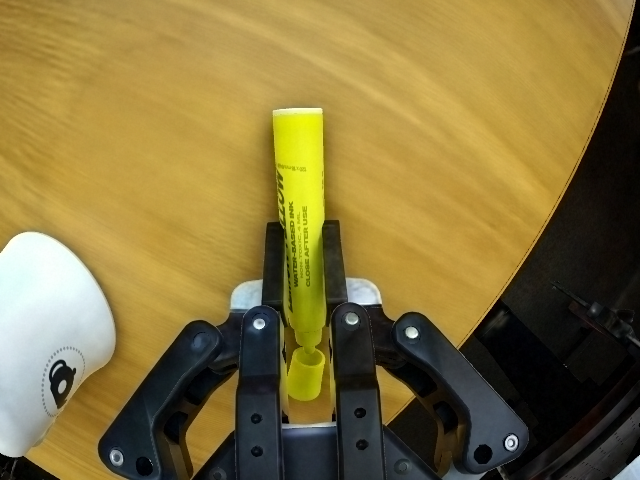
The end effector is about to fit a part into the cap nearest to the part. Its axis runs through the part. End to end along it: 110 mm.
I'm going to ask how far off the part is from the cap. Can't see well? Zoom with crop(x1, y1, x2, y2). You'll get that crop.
crop(260, 300, 360, 400)
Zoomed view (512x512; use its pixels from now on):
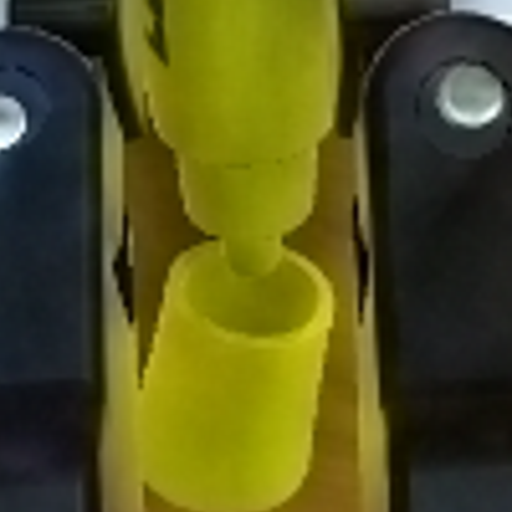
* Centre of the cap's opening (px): [251, 289]
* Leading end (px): [253, 275]
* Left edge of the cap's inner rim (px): [183, 275]
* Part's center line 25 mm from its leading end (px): [240, 59]
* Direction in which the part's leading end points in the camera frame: [0.03, 0.94, 0.35]

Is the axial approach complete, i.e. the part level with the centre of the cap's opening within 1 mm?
Yes
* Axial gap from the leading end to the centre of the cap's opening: 0 mm
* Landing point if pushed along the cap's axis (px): [253, 278]
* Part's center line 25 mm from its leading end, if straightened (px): [298, 61]

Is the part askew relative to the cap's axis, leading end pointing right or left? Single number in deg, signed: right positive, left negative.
+11

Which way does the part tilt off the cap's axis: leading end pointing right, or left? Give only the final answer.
Right

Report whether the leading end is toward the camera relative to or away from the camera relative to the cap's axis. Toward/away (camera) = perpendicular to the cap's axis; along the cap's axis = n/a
Away

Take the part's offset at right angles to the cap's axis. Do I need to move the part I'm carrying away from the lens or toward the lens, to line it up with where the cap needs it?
I need to move it toward the lens.
